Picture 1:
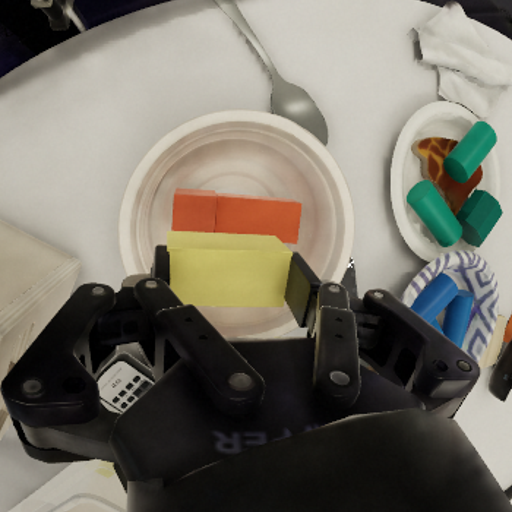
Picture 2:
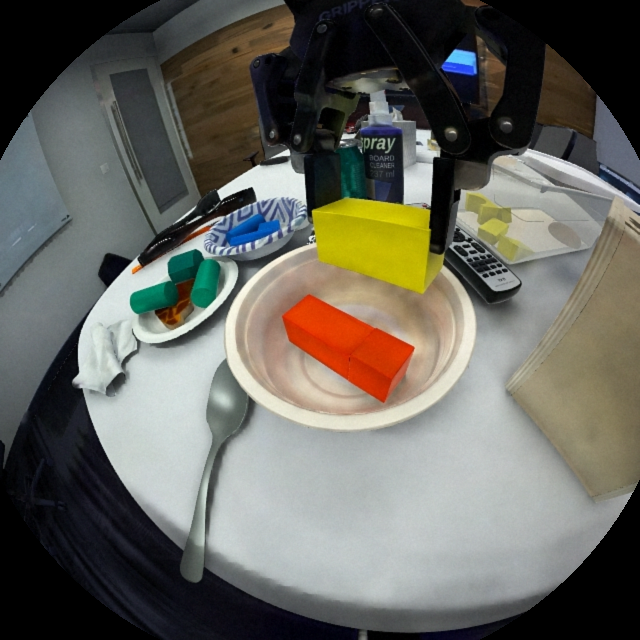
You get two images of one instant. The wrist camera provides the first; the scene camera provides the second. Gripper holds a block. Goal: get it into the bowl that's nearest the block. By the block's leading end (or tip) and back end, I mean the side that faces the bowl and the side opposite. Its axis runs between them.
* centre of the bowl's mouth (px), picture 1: (242, 234)
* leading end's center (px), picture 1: (220, 258)
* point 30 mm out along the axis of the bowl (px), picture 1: (251, 243)
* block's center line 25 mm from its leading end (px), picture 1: (227, 276)
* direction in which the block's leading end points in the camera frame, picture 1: [-0.07, -0.27, 0.96]
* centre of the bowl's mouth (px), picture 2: (347, 300)
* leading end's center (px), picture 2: (379, 263)
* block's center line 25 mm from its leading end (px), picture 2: (379, 217)
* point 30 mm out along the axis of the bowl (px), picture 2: (343, 259)
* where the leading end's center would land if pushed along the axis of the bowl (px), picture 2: (378, 301)
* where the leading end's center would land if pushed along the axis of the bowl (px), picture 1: (215, 248)

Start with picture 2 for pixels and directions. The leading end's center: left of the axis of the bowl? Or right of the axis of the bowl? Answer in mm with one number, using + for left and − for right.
-19

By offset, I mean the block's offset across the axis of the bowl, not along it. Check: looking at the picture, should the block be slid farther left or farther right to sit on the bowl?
Farther left

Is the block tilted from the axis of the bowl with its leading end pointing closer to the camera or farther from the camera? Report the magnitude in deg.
closer, 7°

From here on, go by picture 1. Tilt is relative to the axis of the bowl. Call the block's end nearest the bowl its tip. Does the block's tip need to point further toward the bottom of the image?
Yes

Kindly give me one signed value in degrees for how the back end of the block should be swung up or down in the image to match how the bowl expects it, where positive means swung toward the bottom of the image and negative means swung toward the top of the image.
-7°

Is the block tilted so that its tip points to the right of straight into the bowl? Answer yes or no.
no

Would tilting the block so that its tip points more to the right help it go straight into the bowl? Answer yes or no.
yes
